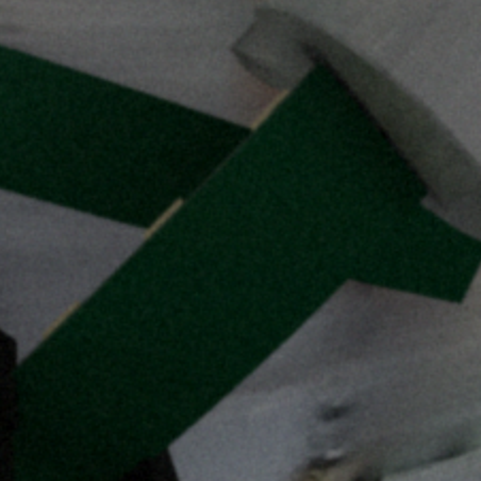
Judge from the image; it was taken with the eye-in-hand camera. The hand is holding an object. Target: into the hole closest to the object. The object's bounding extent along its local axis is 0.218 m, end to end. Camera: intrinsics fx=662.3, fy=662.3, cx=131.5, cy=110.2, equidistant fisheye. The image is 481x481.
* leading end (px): (376, 128)
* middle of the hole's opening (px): (376, 129)
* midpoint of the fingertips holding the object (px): (47, 423)
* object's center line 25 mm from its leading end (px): (262, 248)
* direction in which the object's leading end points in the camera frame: [0.69, -0.72, -0.04]
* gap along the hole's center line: 0.4 mm
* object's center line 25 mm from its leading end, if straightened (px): (263, 249)
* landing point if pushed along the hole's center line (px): (378, 126)
